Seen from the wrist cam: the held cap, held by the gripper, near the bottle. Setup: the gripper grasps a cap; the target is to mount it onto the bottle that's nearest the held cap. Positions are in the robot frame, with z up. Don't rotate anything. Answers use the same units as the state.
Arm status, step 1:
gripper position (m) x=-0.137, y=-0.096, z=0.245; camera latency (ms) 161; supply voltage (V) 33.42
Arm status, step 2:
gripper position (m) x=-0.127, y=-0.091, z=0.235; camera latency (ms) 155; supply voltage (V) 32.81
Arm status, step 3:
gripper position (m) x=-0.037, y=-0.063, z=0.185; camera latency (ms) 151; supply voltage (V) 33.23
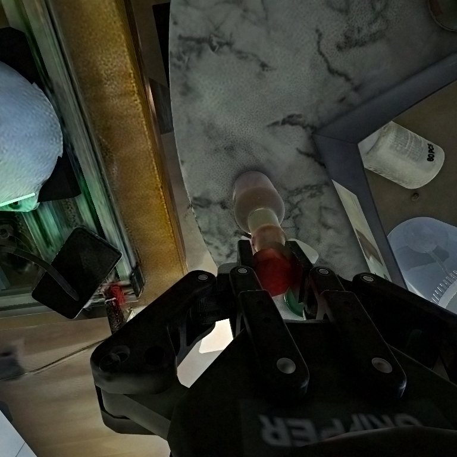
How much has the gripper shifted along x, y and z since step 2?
x=0.090, y=0.028, z=-0.050

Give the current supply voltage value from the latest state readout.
33.23 V

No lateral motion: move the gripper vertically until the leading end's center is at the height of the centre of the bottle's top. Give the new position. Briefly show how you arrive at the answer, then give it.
Now at x=-0.037, y=-0.063, z=0.185
Move by x=0.000, y=0.000, z=-0.018
x: -0.037 + 0.000 = -0.037
y: -0.063 + 0.000 = -0.063
z: 0.185 - 0.018 = 0.167
So: x=-0.037, y=-0.063, z=0.167

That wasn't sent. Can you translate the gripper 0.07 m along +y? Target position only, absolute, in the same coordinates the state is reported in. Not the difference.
x=-0.037, y=0.007, z=0.185
